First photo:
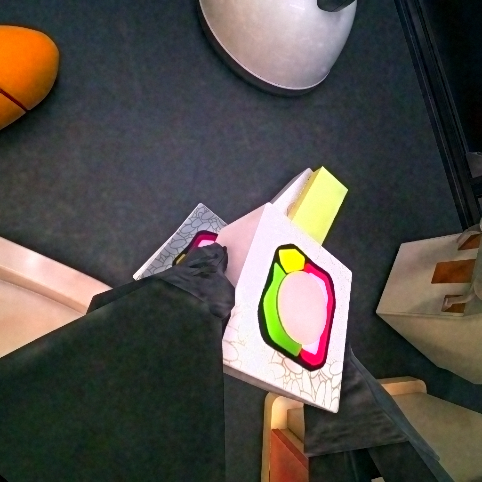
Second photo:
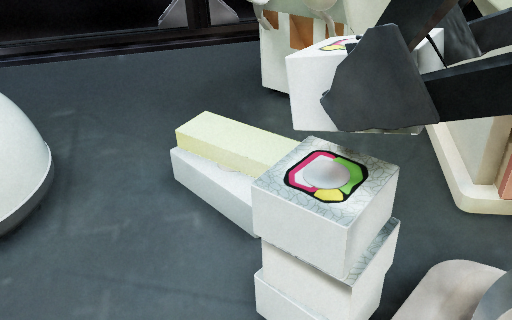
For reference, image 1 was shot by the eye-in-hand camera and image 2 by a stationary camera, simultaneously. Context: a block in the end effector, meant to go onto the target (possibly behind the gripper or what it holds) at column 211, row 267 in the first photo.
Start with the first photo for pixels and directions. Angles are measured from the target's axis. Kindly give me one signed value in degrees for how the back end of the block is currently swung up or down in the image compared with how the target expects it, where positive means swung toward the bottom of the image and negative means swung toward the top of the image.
-7°

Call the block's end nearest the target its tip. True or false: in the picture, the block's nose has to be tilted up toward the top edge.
True

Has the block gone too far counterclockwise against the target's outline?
Yes

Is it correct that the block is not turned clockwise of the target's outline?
Yes

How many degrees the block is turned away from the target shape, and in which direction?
8° counterclockwise

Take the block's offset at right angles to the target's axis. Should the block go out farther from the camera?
No

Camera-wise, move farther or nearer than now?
Nearer

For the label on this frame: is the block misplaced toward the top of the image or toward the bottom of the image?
Bottom

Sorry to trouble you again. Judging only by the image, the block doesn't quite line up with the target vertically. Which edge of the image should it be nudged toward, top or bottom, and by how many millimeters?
Top, 14 mm

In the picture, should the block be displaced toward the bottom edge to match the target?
No

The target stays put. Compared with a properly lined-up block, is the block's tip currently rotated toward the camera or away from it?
The tip is rotated 13° toward the camera.

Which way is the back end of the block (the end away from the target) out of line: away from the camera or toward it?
Away from the camera
